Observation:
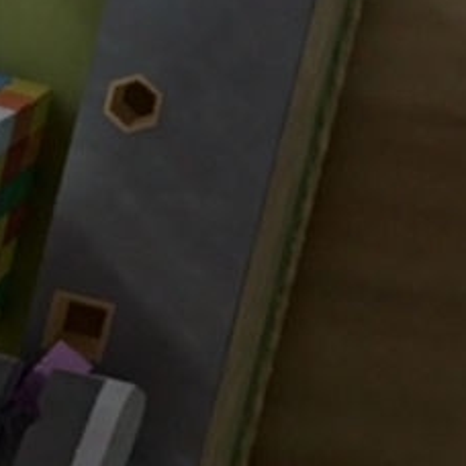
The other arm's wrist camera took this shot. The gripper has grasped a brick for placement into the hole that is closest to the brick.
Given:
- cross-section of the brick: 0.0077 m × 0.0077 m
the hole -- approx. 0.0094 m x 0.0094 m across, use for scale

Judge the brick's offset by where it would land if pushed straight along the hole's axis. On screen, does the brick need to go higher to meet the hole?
Yes

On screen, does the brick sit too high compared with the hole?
No

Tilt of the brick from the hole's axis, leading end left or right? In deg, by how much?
Left, 1 deg

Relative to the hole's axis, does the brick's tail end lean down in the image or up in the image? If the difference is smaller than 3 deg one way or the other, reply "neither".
neither

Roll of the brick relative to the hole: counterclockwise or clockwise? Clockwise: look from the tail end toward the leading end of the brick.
Clockwise
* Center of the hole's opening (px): (77, 326)
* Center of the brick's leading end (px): (63, 368)
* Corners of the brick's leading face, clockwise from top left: (61, 339), (93, 366), (66, 397), (34, 370)
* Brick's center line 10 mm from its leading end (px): (42, 392)

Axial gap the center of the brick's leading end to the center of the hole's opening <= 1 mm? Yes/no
No
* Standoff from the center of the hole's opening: 13.7 mm
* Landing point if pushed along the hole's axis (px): (92, 339)
